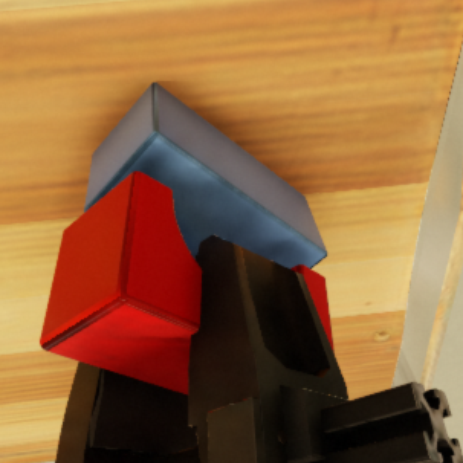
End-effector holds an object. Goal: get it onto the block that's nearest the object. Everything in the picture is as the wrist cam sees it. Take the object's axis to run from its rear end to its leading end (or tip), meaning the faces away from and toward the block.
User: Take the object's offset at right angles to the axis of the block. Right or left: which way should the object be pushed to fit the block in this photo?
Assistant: It should be pushed to the right.
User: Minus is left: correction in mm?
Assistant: 4 mm
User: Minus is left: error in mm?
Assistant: -4 mm
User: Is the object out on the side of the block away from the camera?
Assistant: No
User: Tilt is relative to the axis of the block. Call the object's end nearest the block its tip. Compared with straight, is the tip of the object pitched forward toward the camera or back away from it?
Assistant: The tip is pitched forward toward the camera.
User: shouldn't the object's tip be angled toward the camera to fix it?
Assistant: no
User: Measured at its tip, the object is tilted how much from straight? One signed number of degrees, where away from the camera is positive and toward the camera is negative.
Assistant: -15°
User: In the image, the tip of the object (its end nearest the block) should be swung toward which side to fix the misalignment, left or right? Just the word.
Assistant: left
